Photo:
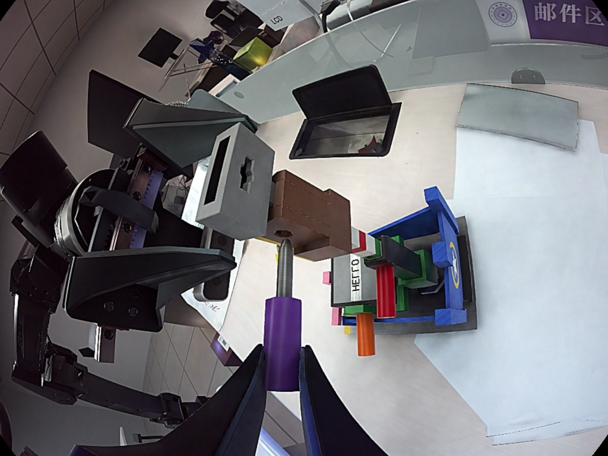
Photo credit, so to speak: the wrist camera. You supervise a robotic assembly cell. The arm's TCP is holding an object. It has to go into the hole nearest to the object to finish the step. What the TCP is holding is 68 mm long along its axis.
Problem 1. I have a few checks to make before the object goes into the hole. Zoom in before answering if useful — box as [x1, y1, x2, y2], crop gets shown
[240, 200, 340, 300]
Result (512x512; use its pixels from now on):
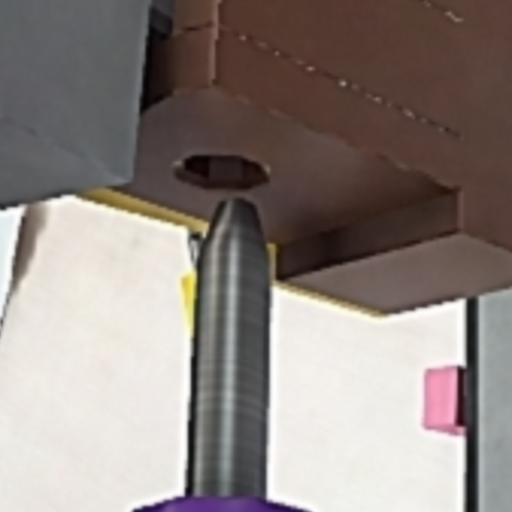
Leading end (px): (236,205)
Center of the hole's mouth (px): (220,172)
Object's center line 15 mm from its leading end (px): (230,355)
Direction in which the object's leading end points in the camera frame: [0.00, -0.85, 0.52]
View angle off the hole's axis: 69.0°
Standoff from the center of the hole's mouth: 2.6 mm
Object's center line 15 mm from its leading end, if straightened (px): (227,362)
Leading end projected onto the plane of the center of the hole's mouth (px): (238,179)

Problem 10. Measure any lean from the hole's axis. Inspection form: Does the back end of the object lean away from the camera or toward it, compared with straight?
The back end leans 9.0° toward the camera.

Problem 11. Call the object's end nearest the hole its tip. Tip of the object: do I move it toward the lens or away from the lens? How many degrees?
Toward the lens, 9.0°

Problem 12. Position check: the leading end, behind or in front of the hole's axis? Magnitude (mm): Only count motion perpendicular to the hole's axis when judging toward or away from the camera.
Behind, 1.6 mm

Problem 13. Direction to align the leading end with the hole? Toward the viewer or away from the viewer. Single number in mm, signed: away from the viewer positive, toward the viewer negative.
-1.6
